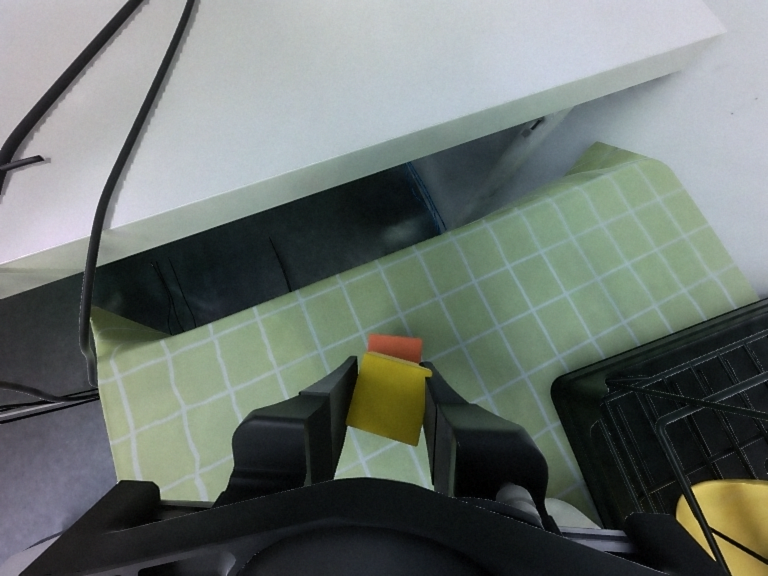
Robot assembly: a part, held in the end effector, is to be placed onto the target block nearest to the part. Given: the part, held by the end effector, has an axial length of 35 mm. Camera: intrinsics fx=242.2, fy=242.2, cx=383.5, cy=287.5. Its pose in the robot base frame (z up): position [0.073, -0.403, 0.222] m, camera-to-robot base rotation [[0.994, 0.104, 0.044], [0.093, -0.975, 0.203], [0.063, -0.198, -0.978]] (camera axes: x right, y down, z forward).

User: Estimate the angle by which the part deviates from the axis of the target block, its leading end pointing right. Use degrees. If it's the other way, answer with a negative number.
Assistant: 6.6
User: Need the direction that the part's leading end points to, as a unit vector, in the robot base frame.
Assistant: [0.12, -0.02, -0.99]
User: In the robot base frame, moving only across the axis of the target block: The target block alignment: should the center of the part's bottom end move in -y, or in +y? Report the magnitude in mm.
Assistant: 12.4 mm +y
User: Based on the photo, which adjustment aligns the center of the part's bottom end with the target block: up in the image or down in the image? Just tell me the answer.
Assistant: up
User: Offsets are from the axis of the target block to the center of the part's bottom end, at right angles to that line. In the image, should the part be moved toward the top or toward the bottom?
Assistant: Top
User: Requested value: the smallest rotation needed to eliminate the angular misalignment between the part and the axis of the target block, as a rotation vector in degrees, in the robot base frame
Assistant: [1, 7, 0]
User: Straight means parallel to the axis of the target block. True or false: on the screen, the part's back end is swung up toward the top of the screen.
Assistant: True
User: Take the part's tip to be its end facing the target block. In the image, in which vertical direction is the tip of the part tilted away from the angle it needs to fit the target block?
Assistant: Down
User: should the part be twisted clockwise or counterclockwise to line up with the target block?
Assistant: counterclockwise
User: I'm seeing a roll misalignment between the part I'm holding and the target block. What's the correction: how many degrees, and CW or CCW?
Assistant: 9.2° CCW
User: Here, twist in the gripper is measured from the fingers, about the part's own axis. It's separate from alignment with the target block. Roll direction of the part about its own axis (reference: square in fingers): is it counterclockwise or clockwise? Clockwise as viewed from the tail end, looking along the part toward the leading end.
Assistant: clockwise
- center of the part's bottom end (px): (391, 385)
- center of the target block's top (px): (393, 364)
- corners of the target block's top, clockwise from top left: (369, 333), (422, 338), (419, 396), (362, 391)
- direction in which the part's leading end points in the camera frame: [0.05, 0.23, 0.97]
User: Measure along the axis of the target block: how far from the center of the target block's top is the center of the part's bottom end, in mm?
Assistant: Unclear from nearly end-on: roughly 0 to 13 mm. A side view would settle it.
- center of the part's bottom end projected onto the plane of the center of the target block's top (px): (390, 384)
